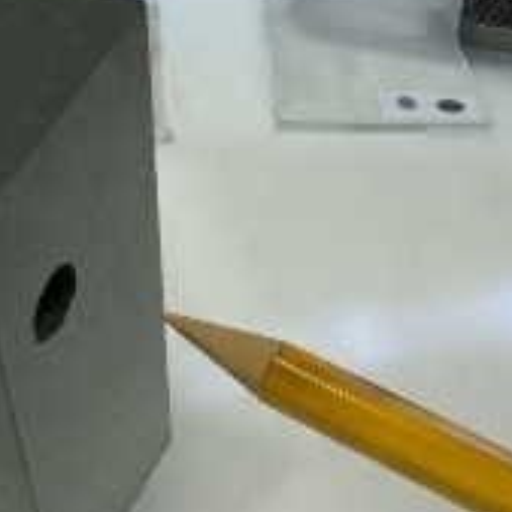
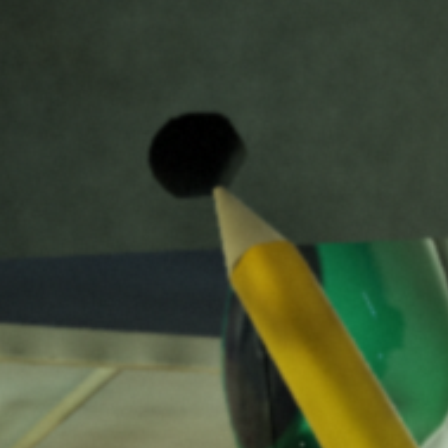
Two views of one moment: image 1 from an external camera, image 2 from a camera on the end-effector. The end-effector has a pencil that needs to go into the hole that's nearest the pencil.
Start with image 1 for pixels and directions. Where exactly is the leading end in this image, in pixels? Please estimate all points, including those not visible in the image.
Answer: (162, 314)
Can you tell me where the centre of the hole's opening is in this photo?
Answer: (54, 303)
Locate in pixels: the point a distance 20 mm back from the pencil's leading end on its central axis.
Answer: (325, 397)
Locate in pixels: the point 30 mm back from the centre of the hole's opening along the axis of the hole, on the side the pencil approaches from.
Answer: (297, 399)
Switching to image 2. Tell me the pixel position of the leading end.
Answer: (218, 188)
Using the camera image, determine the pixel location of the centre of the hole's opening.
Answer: (198, 155)
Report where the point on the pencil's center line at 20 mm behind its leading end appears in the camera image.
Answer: (289, 310)
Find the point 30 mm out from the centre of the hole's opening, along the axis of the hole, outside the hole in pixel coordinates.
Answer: (285, 307)
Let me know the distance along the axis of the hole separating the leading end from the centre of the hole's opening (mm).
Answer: 12.7
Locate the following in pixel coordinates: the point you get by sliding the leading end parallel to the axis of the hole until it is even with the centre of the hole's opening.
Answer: (184, 129)
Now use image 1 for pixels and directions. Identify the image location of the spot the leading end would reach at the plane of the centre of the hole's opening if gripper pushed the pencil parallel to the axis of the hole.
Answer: (66, 277)
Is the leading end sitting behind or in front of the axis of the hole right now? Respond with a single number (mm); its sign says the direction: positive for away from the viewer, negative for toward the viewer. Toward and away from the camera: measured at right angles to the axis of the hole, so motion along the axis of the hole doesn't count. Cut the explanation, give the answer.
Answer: 0.3
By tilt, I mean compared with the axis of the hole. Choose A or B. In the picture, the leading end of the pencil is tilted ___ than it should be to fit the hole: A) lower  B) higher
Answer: B
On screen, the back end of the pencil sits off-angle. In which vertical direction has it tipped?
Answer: Down
